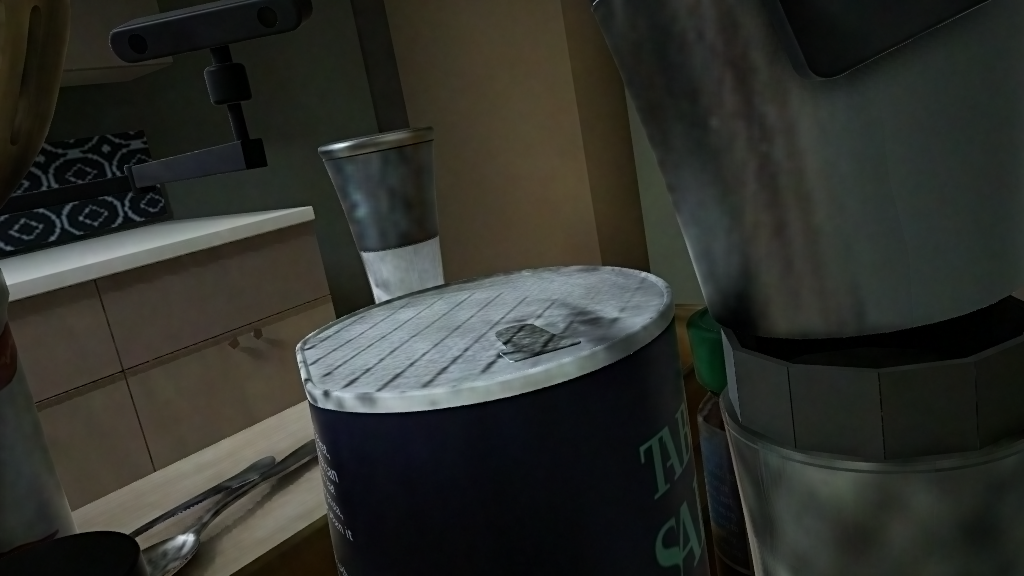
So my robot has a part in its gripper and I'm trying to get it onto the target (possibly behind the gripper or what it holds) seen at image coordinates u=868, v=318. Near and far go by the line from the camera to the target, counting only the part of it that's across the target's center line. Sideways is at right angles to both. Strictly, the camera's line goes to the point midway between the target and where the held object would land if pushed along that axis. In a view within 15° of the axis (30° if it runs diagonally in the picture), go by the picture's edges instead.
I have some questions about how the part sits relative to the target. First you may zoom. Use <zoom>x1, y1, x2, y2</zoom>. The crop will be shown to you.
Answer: <zoom>554, 0, 1024, 470</zoom>
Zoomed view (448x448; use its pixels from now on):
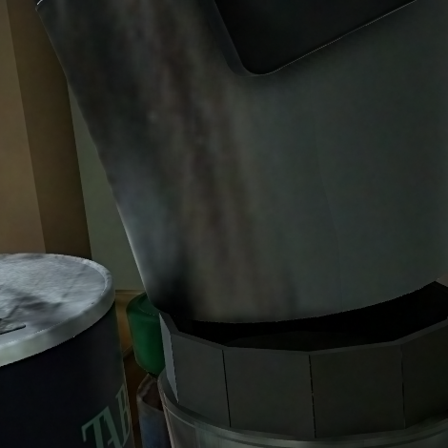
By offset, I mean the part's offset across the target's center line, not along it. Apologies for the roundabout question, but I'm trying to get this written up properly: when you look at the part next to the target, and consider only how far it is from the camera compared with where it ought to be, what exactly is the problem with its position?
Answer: It's too far from the camera
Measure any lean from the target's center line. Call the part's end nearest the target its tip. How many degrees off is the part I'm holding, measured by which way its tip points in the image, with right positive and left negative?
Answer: 5°
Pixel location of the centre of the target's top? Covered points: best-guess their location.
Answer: (299, 303)
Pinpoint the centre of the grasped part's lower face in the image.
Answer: (289, 270)
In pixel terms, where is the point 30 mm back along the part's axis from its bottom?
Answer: (258, 95)
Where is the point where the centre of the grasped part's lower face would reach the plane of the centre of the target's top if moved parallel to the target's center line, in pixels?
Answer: (290, 289)
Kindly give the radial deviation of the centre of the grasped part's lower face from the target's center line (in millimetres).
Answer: 8.1 mm
